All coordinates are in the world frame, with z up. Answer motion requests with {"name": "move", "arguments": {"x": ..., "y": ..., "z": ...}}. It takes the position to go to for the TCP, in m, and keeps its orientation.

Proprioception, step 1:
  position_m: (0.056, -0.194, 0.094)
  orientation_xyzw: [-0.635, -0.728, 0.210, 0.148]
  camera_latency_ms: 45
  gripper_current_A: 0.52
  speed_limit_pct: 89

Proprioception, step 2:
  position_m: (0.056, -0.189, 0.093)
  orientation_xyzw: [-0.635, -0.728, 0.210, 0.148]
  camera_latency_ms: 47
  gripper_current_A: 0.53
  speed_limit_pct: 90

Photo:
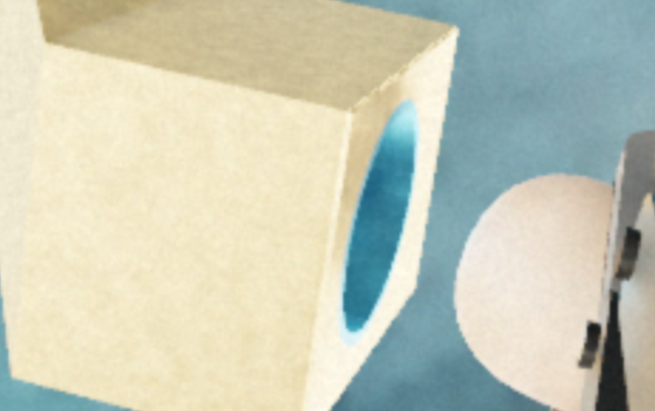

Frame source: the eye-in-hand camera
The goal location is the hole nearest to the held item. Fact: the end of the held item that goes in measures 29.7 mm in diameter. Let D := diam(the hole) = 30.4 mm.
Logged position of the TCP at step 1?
(0.056, -0.194, 0.094)
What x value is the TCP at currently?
0.056 m
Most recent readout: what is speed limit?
90%
